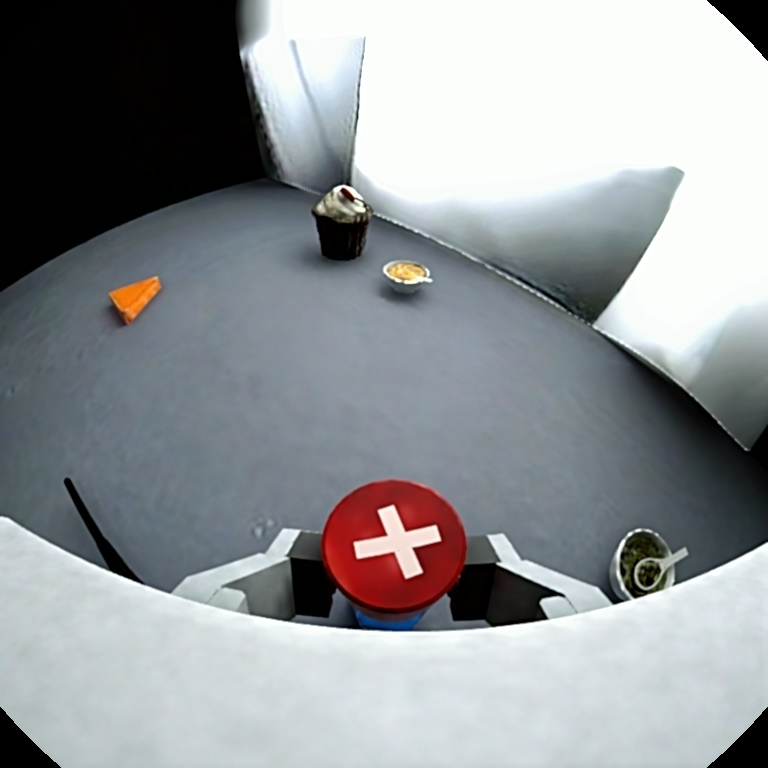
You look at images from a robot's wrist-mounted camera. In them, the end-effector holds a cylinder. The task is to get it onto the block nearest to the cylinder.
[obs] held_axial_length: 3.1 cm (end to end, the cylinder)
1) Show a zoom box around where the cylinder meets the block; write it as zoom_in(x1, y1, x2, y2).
zoom_in(310, 490, 470, 650)
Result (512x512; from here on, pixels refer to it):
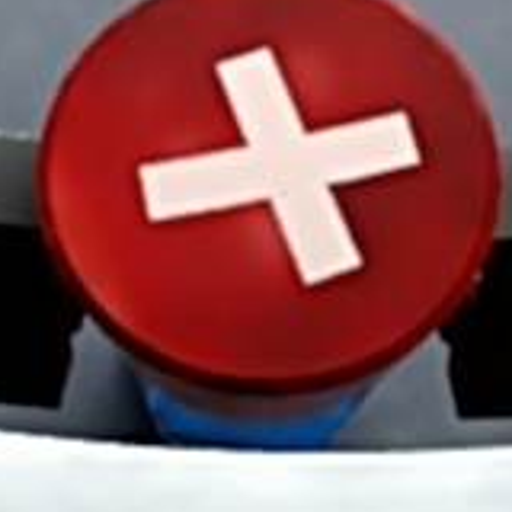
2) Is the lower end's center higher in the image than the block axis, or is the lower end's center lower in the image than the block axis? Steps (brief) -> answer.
Lower end at [262, 260], block at [261, 329]
Gap along the axis ≈ 28.7 mm
Pushed straight on, it lands at [241, 308]
Its miss has a component of 21.5 px up in the image
Scale that way ≈ 8.28 px/mm
Offset = 21.5 / 8.28 = 2.6 mm
Final answer: Higher
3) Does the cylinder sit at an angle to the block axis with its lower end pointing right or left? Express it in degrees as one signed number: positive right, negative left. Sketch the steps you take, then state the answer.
Lower end at [262, 260]
30 mm back along its center line: [269, 167]
If it were straight, that would be at [300, 172]
The difference has a component of 30.3 px left
At about 15.19 px/mm, that's 30.3 / 15.19 = 2.0 mm
Its top leans asin(2.0 / 30) = 4° that way, so its lower end points right
Final answer: 4
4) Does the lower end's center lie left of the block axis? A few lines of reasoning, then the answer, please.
Lower end at [262, 260], block at [261, 329]
Gap along the axis ≈ 28.7 mm
Pushed straight on, it lands at [241, 308]
Its miss has a component of 19.9 px left
Scale that way ≈ 8.86 px/mm
Offset = 19.9 / 8.86 = 2.2 mm
Final answer: Yes
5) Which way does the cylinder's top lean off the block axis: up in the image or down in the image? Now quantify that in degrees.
Up, 1 degree
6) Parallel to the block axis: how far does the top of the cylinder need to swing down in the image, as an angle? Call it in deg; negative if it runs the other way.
1
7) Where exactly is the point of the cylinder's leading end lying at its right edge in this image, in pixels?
[433, 254]
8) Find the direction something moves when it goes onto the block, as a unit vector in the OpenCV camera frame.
[-0.06, 0.67, 0.74]
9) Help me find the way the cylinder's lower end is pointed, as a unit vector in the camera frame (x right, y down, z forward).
[0.00, 0.68, 0.73]
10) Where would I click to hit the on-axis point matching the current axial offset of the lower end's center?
[287, 287]
